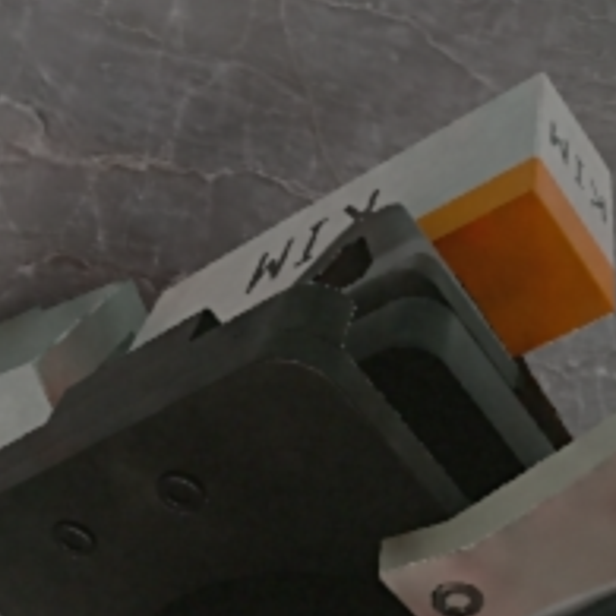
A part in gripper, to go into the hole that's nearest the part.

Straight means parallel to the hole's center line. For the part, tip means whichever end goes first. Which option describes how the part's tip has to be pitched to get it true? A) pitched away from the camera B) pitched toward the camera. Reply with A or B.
B

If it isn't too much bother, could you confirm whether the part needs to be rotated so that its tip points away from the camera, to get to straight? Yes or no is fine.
No

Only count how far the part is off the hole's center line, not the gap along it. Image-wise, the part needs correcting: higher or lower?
Lower

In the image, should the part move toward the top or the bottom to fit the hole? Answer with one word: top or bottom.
bottom

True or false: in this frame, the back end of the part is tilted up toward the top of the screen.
True

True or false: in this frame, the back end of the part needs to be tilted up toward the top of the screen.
False

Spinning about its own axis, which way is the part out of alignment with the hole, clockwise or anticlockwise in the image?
It's out anticlockwise.

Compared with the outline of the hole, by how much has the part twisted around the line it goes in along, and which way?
Anticlockwise, 15°.
